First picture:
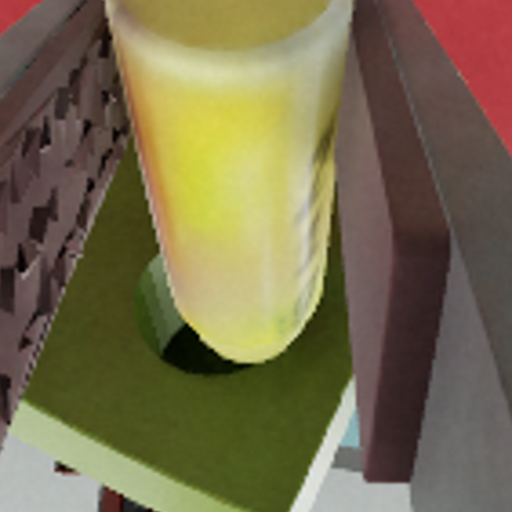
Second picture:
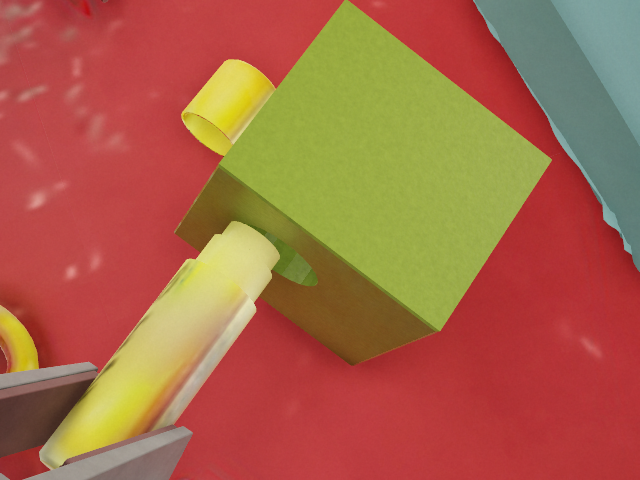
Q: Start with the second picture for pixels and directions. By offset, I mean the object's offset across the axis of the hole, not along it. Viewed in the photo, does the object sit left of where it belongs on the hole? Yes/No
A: Yes
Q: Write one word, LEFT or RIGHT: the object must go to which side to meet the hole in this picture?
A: RIGHT
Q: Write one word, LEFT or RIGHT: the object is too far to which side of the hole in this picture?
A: LEFT
